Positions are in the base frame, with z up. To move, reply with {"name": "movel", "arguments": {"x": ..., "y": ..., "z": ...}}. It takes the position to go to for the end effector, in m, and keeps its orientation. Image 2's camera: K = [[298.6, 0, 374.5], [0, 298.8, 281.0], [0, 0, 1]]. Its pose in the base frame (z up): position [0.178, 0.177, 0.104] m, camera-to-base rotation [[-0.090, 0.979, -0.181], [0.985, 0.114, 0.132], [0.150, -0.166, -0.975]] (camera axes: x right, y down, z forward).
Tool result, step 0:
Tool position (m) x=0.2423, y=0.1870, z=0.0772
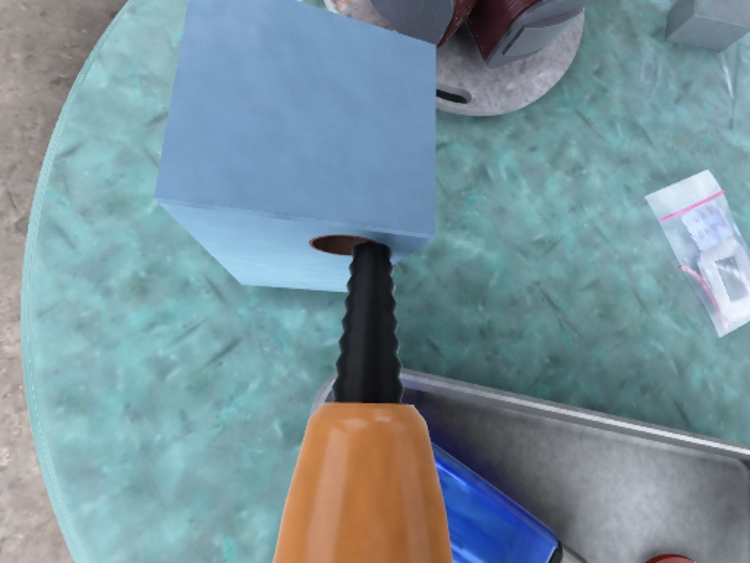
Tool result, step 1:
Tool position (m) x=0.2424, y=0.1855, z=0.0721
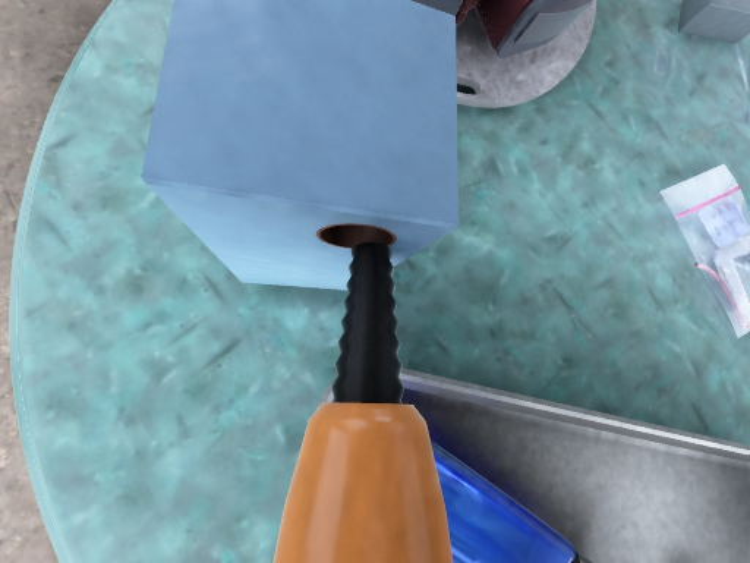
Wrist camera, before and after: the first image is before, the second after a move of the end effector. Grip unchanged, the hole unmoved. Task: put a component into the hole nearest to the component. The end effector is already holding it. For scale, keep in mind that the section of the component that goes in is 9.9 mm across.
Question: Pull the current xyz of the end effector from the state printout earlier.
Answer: x=0.2424, y=0.1855, z=0.0721

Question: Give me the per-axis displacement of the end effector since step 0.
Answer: x=0.0001, y=-0.0015, z=-0.0051
